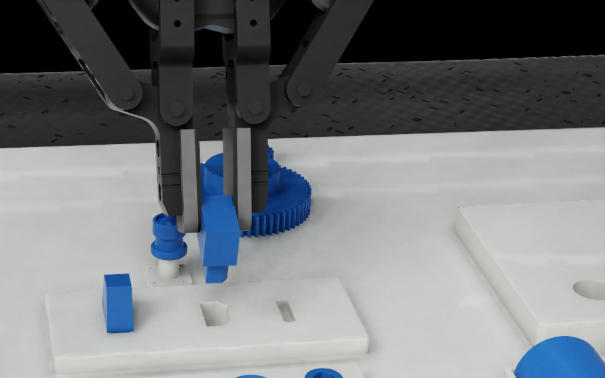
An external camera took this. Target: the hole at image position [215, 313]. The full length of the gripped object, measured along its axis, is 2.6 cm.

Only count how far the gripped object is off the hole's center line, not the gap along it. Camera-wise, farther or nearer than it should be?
Nearer

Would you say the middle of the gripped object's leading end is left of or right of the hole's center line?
Left

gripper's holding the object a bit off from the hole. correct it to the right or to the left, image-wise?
to the right

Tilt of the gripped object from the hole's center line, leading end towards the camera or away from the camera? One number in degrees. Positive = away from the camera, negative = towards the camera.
13

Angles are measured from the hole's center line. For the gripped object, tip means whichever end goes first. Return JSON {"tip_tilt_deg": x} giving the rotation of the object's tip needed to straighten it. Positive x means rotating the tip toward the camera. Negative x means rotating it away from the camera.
{"tip_tilt_deg": 13}

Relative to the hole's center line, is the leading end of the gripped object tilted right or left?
Left
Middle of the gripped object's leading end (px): (213, 268)
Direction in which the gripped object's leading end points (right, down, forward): [-0.11, 0.79, 0.60]
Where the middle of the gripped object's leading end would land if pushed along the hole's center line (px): (212, 326)
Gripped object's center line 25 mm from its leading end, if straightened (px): (216, 207)
